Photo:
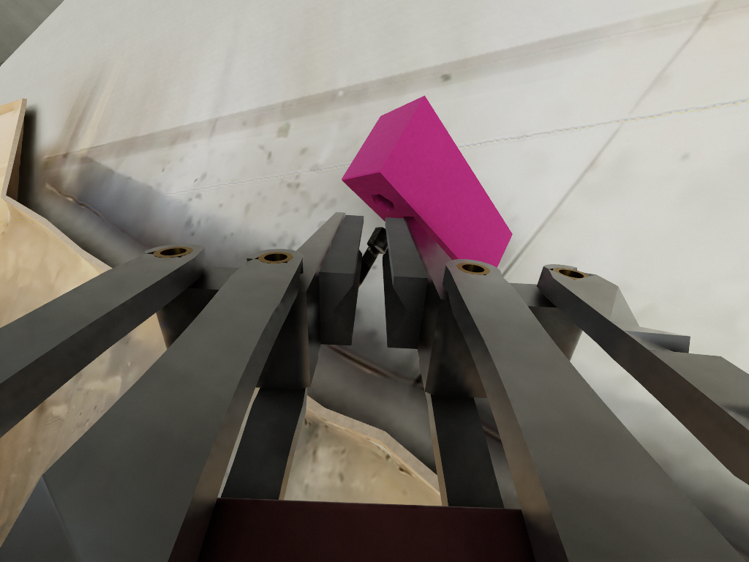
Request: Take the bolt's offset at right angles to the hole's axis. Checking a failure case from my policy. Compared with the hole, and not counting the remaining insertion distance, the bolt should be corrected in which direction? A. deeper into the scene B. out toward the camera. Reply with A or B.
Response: A
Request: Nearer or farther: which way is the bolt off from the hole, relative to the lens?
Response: Nearer
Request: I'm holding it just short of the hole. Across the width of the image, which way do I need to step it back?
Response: To the left.
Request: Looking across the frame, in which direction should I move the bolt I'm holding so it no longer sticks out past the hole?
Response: To the left.
